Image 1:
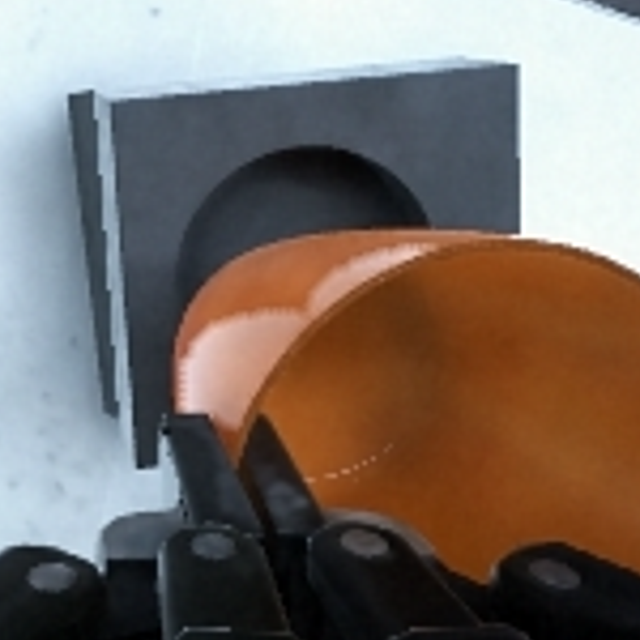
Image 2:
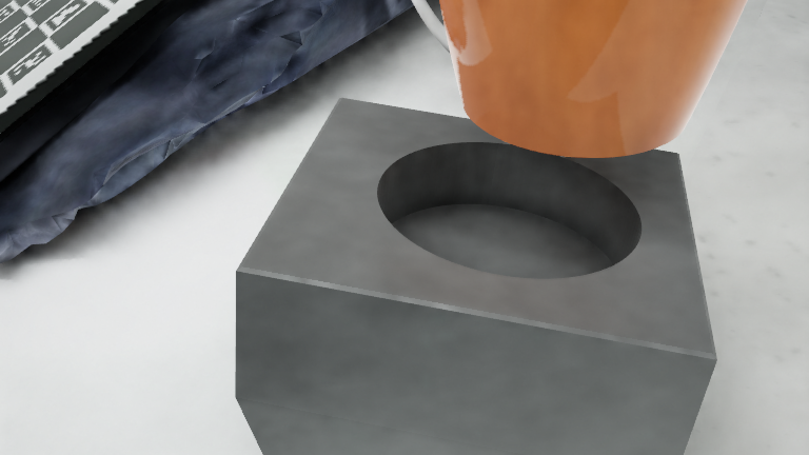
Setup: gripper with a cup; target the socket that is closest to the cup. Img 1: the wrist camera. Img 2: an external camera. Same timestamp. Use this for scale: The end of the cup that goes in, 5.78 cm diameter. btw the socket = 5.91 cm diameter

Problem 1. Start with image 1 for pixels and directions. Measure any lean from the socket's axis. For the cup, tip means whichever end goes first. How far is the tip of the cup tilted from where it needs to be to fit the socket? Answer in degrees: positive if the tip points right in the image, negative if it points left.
-5°
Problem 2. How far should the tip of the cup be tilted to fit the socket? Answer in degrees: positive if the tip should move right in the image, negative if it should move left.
+5°
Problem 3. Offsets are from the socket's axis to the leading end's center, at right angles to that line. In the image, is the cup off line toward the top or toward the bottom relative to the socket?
Toward the bottom
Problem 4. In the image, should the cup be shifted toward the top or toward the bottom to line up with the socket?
Toward the top
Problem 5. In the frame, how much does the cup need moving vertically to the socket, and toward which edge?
12.2 mm, toward the top edge
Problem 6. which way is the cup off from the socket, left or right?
left
